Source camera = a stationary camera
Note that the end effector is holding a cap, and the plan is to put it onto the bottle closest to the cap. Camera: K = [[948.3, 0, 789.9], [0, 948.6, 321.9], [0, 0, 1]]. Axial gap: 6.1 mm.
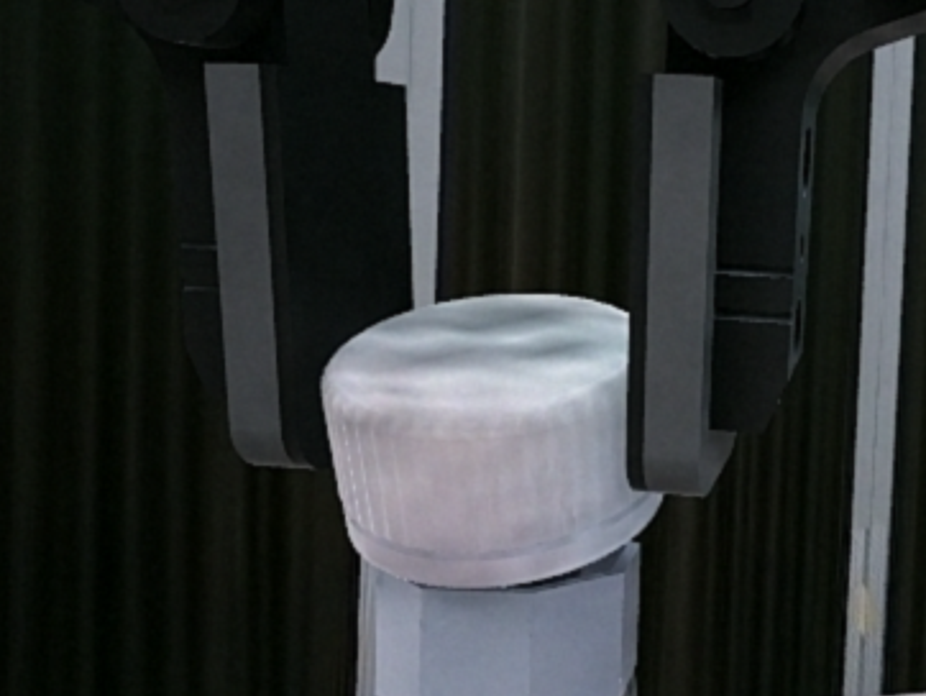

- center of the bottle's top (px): (515, 552)
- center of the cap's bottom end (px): (512, 494)
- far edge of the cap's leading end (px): (510, 425)
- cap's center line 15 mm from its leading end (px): (498, 362)
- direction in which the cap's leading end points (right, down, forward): [-0.02, 0.93, 0.37]
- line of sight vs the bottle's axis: 74°
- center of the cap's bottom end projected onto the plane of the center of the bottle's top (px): (510, 552)
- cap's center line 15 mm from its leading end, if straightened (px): (516, 350)
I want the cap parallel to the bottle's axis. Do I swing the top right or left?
right
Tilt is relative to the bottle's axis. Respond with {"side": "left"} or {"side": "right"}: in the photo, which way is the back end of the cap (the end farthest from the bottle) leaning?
{"side": "left"}
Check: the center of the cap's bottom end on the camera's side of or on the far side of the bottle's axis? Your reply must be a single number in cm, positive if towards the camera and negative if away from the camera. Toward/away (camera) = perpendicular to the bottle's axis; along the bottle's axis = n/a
-0.02
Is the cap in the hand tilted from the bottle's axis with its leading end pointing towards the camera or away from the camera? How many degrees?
away, 18°
